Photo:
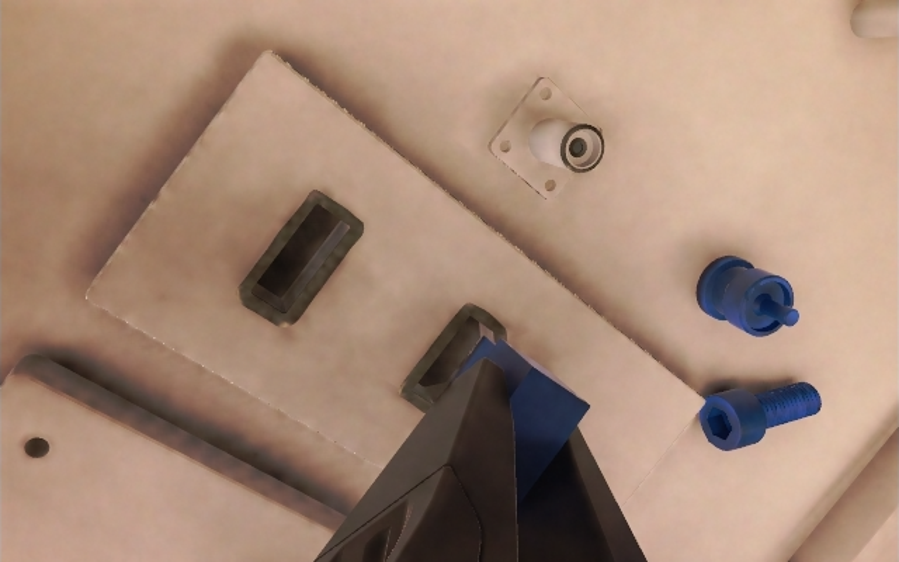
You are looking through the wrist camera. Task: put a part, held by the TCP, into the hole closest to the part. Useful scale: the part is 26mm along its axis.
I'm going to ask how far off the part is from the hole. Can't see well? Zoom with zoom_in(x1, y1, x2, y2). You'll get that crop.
zoom_in(340, 240, 630, 530)
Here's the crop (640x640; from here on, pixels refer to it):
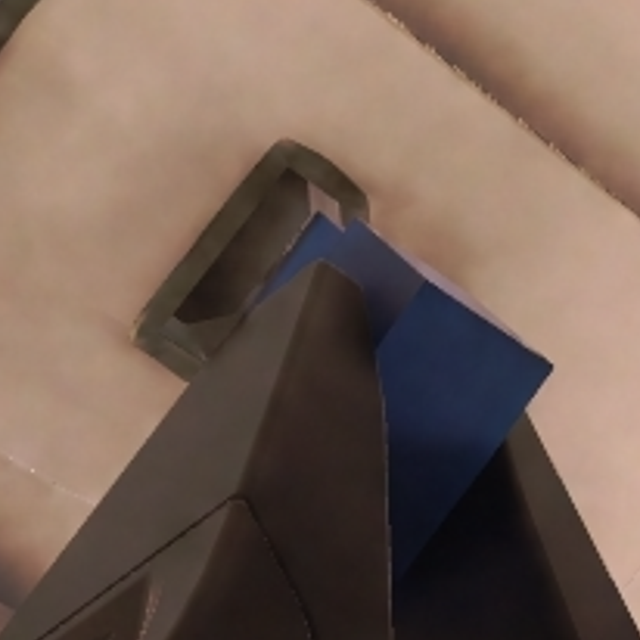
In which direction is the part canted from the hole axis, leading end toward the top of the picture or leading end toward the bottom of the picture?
down
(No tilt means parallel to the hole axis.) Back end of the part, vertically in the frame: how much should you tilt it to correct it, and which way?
5.1°, down
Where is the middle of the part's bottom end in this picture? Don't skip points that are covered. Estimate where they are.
[297, 323]
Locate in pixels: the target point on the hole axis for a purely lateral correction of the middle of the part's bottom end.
[293, 317]
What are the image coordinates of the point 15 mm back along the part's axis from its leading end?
[353, 390]
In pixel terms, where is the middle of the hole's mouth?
[264, 278]
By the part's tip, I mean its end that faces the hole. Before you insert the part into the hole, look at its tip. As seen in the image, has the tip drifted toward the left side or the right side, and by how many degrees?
The right side, 2.3 degrees
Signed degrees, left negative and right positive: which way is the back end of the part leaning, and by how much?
-2.3°
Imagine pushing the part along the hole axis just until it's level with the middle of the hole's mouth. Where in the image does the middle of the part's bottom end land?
[267, 284]
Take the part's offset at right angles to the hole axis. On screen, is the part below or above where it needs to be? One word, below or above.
below
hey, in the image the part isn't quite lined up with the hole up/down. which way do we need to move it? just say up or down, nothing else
up
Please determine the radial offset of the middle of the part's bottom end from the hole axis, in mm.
0.7
